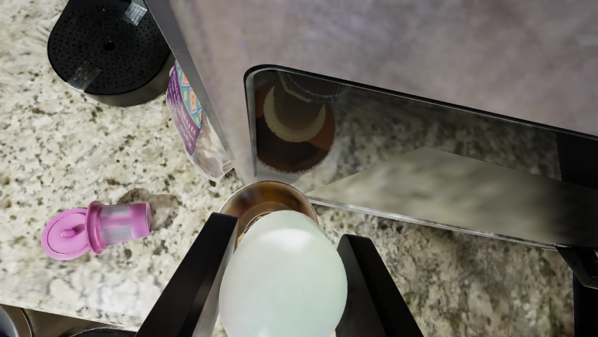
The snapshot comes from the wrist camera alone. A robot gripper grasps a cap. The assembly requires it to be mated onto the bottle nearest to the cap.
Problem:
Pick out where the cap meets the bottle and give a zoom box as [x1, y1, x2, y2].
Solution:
[190, 160, 360, 330]
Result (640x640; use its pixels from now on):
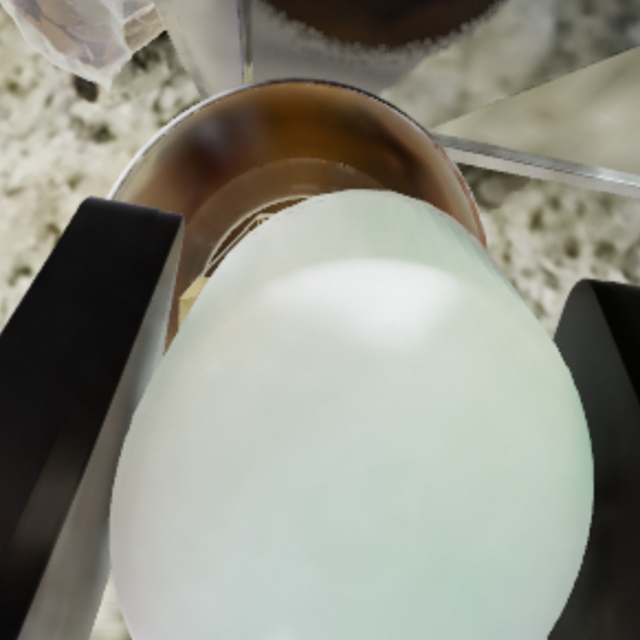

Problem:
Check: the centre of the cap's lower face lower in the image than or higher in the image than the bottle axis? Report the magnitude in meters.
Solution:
0.0009 m lower

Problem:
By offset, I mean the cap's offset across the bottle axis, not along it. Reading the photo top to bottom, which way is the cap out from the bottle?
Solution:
Toward the bottom

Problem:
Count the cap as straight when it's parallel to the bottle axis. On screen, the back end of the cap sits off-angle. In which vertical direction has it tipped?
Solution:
Down

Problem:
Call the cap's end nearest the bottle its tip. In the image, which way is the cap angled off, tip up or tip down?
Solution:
Tip up
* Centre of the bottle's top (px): (311, 347)
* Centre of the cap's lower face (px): (353, 363)
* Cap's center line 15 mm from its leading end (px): (365, 431)
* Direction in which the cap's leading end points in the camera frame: [-0.13, 0.06, 0.99]
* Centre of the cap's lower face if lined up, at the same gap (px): (314, 354)
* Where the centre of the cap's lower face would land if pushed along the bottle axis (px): (348, 356)
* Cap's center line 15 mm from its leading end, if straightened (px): (374, 402)
